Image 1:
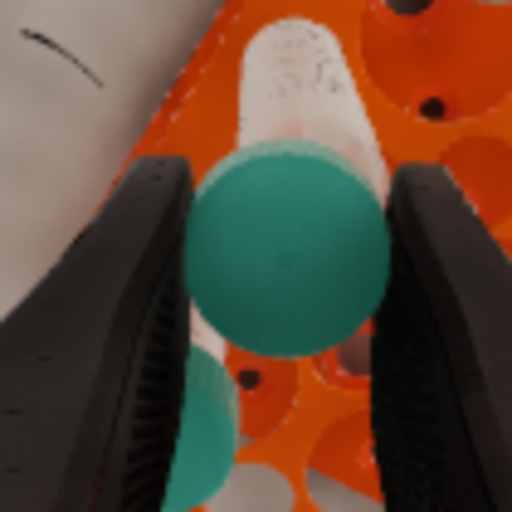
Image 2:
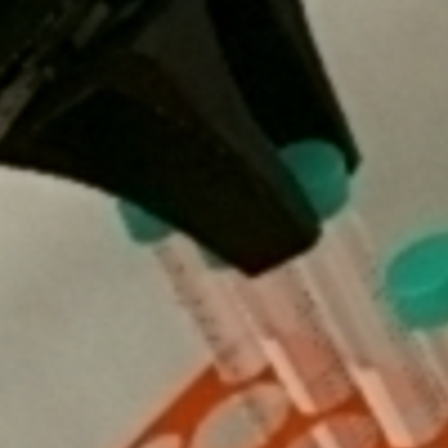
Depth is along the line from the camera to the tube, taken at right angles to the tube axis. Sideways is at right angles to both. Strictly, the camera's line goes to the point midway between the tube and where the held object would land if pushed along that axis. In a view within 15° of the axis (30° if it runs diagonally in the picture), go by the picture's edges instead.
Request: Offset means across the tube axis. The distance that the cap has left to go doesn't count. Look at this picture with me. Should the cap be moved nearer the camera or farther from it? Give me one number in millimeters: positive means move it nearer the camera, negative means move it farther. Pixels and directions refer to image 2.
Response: +4.2 mm

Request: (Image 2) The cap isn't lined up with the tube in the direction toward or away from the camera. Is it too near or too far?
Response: Too far

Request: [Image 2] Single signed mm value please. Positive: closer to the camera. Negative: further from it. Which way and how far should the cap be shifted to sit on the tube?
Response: 4.2

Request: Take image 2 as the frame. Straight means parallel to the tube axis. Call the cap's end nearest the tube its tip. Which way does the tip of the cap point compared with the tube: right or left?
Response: Left

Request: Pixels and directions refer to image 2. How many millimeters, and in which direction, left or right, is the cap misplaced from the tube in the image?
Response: 1.0 mm, left
